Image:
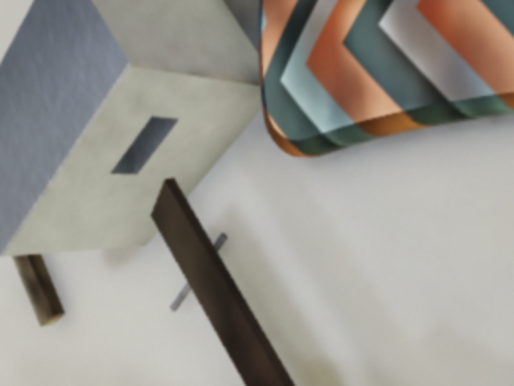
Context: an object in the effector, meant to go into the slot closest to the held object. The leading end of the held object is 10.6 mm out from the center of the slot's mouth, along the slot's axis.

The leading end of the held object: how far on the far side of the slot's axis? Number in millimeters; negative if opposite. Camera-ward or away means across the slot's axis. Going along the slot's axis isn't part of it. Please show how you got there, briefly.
Leading end at (161, 195), slot at (144, 146)
Gap along the axis ≈ 10.6 mm
Pushed straight in, it lands at (135, 153)
Its miss has a component of 1.3 px farther from the camera
Scale that way ≈ 2.61 px/mm
Offset = 1.3 / 2.61 = 0.5 mm
Answer: 0.5
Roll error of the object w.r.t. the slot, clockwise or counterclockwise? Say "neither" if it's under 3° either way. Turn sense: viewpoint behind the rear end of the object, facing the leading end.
counterclockwise
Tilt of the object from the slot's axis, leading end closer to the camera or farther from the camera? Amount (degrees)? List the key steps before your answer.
Leading end at (161, 195)
30 mm back along its center line: (234, 322)
If it were straight, that would be at (236, 322)
The difference has a component of 1.1 px closer to the camera
At about 1.47 px/mm, that's 1.1 / 1.47 = 0.7 mm
Its rear end leans asin(0.7 / 30) = 1° that way, so its leading end points farther from the camera
Answer: farther, 1°
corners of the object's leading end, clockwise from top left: (164, 179), (173, 177), (157, 211), (149, 213)
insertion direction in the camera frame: [-0.49, -0.85, 0.21]
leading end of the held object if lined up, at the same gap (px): (169, 189)
